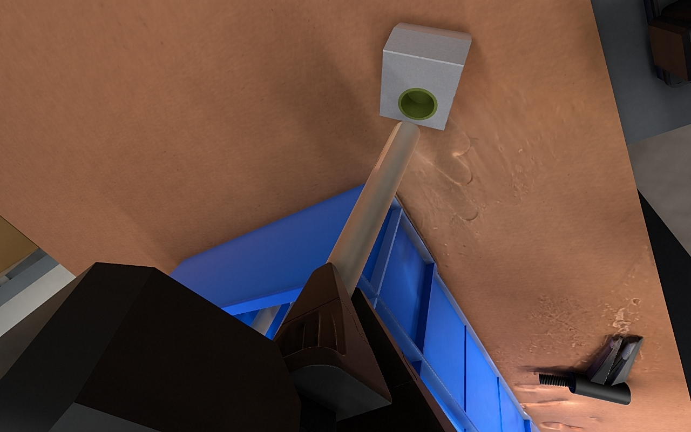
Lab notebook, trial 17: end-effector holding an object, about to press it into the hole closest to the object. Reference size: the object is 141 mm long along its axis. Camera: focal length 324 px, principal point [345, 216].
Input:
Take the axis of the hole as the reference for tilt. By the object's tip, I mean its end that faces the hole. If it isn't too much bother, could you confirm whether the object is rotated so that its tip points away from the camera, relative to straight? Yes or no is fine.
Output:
Yes

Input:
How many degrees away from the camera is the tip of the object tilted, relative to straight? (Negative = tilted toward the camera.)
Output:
5°

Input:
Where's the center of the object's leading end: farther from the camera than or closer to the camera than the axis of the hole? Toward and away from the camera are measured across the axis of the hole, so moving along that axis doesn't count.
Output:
Farther

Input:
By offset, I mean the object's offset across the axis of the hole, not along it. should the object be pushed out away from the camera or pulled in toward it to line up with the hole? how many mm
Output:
pulled in toward the camera, 1.8 mm

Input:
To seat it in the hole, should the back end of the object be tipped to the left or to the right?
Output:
right
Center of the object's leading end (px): [407, 130]
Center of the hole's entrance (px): [417, 104]
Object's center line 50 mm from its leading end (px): [382, 184]
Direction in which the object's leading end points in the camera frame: [0.39, -0.77, 0.50]
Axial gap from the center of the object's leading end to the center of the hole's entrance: 23.4 mm
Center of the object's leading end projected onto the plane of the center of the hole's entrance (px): [416, 106]
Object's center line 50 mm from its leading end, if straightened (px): [385, 190]
